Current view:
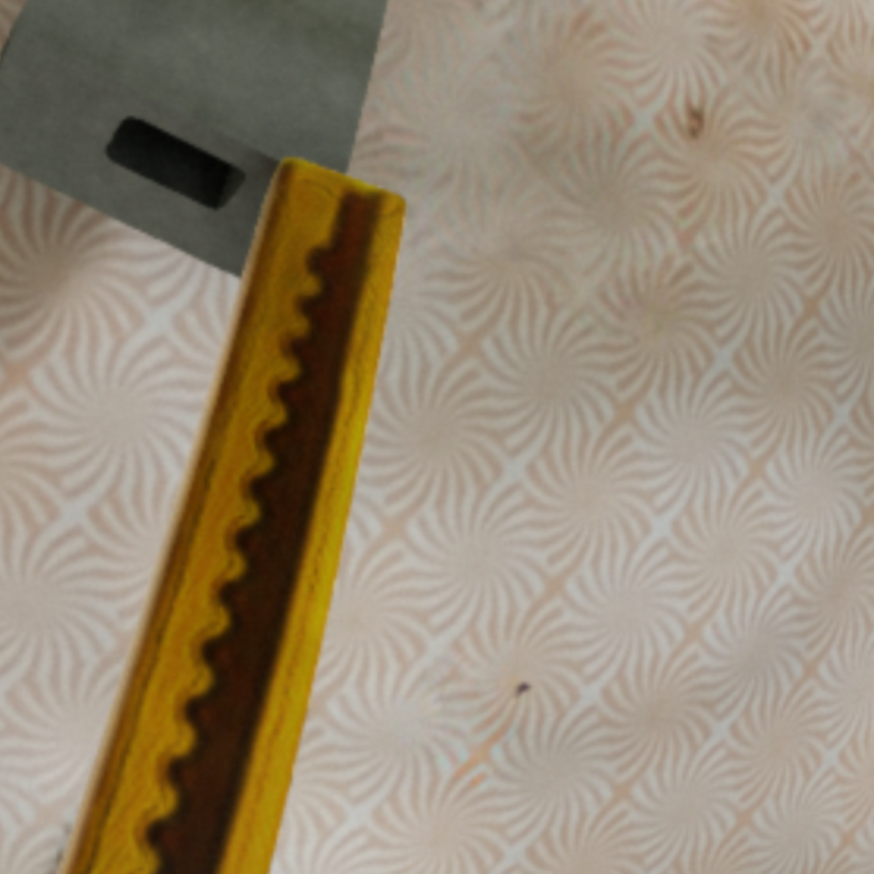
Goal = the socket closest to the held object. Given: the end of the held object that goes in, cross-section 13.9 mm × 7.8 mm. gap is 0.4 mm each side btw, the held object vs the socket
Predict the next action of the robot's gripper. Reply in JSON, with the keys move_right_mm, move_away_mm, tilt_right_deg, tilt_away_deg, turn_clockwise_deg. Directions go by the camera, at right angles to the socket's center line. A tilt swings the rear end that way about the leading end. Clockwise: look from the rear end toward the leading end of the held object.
{"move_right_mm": -17.4, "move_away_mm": 5.2, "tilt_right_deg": 0, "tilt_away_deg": 5, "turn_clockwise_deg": 10}

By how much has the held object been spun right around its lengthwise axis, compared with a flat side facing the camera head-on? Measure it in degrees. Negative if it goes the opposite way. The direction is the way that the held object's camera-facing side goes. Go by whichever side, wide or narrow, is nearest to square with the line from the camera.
9.7
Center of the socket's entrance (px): (174, 164)
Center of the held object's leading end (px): (337, 194)
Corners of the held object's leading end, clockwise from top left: (285, 146), (413, 192), (386, 240), (263, 196)
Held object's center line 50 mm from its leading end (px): (227, 636)
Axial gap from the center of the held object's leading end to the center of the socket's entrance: 1.5 mm
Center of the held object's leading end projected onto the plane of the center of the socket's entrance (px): (340, 183)
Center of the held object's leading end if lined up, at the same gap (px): (170, 174)
